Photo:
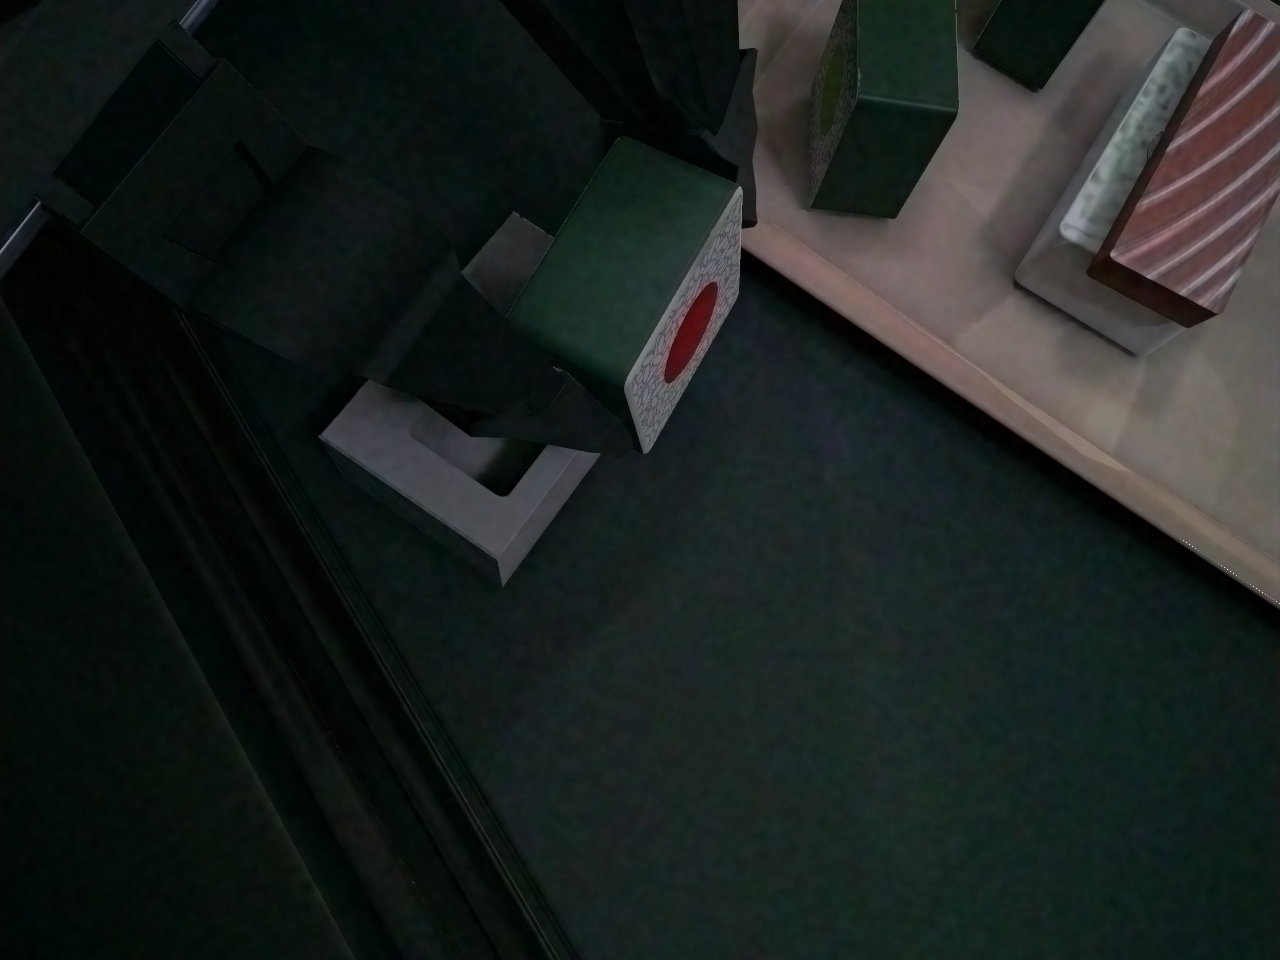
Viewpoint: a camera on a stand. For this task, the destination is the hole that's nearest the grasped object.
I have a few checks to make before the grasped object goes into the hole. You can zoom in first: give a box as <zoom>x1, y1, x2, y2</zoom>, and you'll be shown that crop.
<zoom>220, 20, 980, 780</zoom>
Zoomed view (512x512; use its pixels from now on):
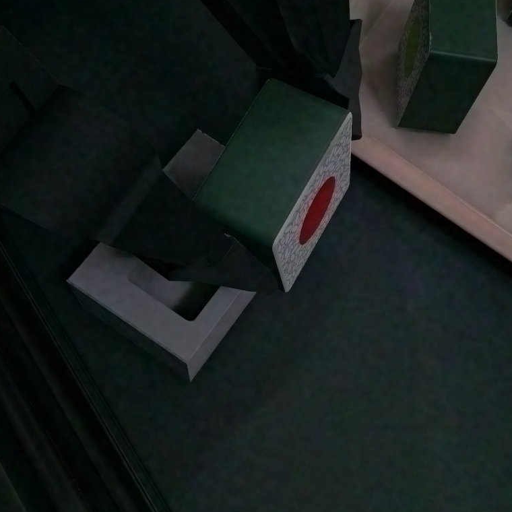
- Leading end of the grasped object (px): (288, 223)
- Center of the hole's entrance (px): (199, 248)
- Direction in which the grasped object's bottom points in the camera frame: [0.12, 0.26, 0.96]
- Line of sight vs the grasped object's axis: 23°
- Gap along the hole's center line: 5.7 mm
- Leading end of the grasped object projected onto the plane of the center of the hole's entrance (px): (286, 232)
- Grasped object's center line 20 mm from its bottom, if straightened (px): (296, 188)

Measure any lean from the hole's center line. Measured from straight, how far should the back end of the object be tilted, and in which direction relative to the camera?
4°, away from the camera

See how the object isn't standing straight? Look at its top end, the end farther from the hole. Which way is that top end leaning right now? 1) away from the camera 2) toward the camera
2

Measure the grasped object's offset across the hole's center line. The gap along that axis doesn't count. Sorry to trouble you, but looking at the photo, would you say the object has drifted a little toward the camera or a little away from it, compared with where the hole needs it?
away

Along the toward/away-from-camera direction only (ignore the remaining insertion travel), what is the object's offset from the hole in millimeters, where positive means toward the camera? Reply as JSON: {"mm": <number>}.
{"mm": -7.7}

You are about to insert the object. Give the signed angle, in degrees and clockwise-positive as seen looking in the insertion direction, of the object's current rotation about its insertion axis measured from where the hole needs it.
-4°

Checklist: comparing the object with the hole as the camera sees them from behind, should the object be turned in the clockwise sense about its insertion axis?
Yes

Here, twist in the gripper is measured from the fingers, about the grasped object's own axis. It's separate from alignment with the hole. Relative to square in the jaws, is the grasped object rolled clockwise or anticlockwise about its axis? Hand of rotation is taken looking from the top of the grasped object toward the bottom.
Anticlockwise

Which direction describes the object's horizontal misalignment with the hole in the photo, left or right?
Right

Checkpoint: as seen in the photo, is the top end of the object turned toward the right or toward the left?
left

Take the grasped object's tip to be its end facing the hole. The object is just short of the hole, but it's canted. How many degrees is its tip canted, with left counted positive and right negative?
-12°
